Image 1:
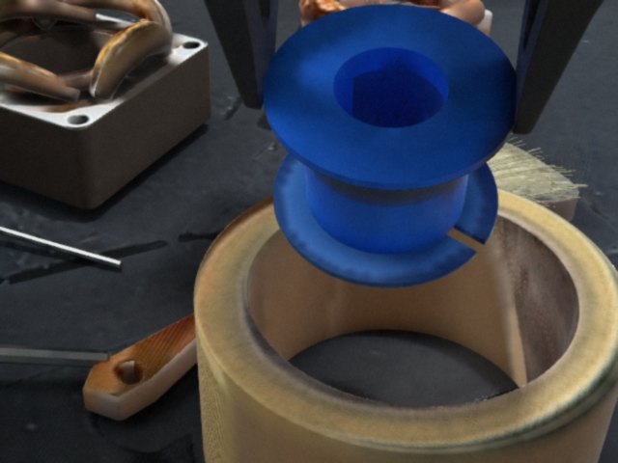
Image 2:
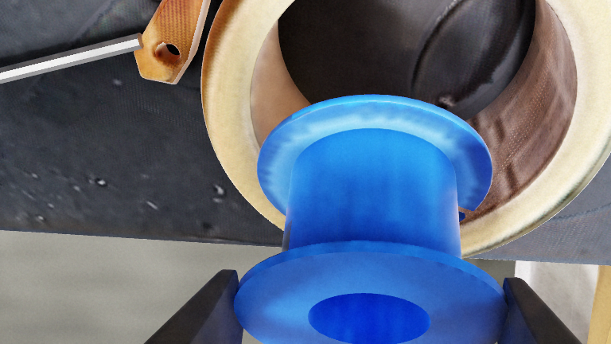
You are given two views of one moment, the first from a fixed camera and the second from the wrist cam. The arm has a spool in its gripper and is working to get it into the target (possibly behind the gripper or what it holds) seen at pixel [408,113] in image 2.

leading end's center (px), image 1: (384, 196)
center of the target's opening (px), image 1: (413, 284)
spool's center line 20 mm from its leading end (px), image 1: (388, 135)
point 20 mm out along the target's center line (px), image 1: (421, 216)
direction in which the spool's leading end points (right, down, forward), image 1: [0.03, 0.61, 0.79]
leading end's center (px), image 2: (372, 174)
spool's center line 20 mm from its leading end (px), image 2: (370, 255)
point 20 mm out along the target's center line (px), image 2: (411, 159)
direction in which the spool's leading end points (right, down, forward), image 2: [0.08, -0.79, 0.60]
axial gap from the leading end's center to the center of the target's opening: 24.8 mm
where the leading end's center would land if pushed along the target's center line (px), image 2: (374, 116)
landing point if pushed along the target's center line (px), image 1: (377, 282)
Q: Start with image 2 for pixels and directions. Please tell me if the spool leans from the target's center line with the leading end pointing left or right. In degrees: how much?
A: 1° right
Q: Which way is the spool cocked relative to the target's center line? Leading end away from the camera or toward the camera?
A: toward
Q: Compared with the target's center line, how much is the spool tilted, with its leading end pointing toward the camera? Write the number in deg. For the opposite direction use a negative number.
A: 17
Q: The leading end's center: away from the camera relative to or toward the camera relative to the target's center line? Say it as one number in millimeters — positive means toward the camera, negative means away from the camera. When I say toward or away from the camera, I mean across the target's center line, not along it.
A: -0.6
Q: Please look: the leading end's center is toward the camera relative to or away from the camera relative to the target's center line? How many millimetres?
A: 0.6 mm away
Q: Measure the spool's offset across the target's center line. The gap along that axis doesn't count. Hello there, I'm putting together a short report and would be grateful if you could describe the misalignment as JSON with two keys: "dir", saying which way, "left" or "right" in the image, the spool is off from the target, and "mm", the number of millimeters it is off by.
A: {"dir": "left", "mm": 8.5}
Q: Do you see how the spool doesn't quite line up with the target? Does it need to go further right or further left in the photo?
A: It needs to go further right.
